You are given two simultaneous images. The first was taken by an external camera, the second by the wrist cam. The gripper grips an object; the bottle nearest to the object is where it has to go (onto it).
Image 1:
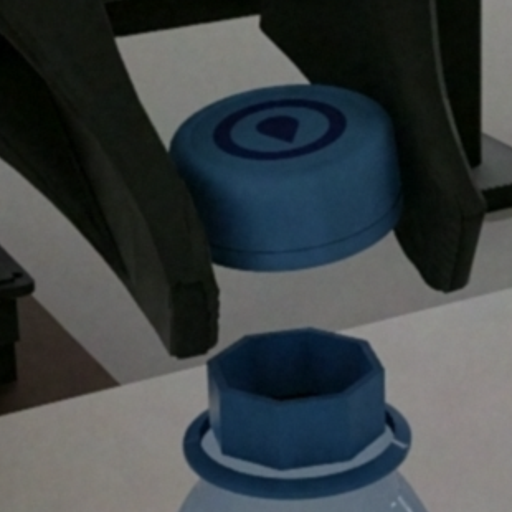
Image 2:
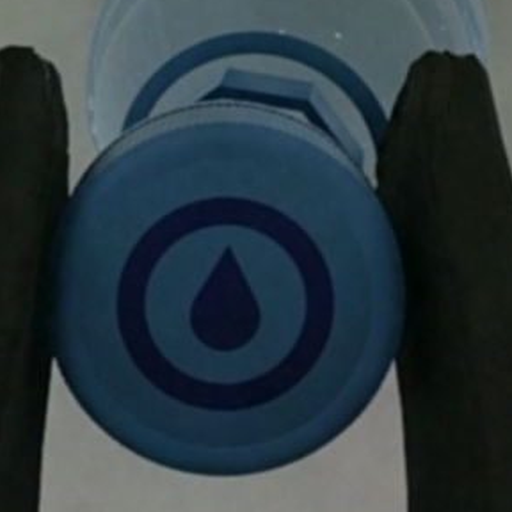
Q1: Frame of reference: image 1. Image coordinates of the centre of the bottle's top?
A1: [295, 365]
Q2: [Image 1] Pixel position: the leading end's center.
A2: [290, 214]
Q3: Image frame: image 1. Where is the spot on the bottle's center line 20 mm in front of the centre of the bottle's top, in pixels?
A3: [291, 233]
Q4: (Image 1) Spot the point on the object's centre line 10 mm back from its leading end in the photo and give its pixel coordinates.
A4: [282, 150]
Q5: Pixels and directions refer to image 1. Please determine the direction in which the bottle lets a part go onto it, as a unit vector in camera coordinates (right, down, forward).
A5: [0.02, 0.95, 0.31]
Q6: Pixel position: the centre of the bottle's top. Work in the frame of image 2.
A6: [246, 197]
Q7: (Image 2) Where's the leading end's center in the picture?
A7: [223, 267]
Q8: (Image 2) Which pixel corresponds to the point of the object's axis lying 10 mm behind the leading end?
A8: [225, 294]
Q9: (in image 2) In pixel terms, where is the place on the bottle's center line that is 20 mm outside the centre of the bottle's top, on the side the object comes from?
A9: [227, 255]
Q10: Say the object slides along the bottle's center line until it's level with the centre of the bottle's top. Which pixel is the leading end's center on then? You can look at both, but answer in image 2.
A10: [245, 199]
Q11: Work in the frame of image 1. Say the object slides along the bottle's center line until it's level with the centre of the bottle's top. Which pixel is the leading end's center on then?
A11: [295, 364]
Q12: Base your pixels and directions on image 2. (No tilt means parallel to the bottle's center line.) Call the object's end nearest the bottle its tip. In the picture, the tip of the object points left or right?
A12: left
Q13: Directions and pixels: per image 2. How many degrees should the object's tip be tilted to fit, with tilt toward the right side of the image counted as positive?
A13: 4.8°
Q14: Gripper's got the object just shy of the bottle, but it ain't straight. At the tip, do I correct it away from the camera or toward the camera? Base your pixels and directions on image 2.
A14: Toward
